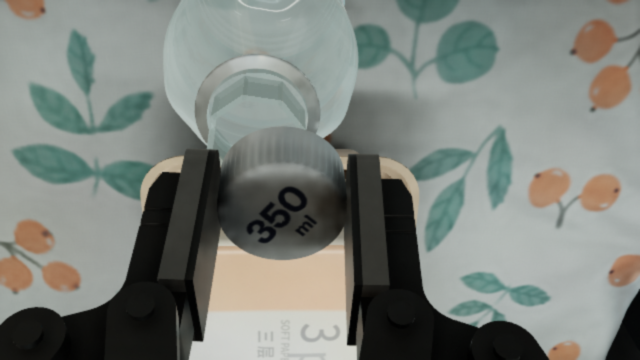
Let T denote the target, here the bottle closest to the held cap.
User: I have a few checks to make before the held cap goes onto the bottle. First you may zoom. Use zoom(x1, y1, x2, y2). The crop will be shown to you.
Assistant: zoom(150, 80, 380, 310)
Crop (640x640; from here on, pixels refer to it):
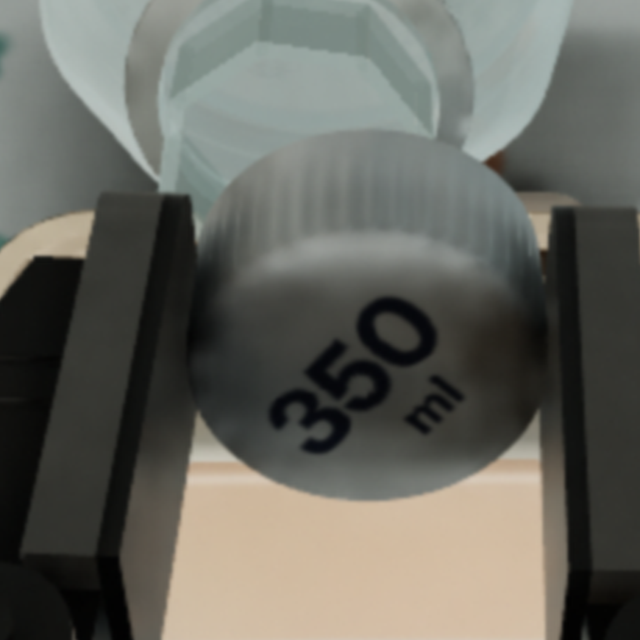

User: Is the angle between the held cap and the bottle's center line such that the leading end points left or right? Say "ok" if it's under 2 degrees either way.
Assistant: ok

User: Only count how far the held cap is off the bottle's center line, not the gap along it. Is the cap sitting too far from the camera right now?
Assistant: Yes

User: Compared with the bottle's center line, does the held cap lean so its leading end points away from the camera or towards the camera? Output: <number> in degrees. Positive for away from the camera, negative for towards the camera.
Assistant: -8

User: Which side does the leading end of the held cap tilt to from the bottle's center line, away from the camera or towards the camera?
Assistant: towards

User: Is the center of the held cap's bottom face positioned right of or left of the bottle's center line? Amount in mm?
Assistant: right, 7 mm

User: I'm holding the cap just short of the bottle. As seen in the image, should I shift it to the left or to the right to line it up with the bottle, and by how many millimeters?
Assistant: To the left, 7 mm
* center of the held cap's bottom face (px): (368, 267)
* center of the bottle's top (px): (294, 168)
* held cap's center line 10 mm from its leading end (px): (369, 344)
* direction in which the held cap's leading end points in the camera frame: [-0.04, -0.63, 0.77]
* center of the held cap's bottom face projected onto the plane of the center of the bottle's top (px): (368, 236)
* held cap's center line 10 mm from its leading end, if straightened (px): (368, 330)
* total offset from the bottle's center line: 9 mm
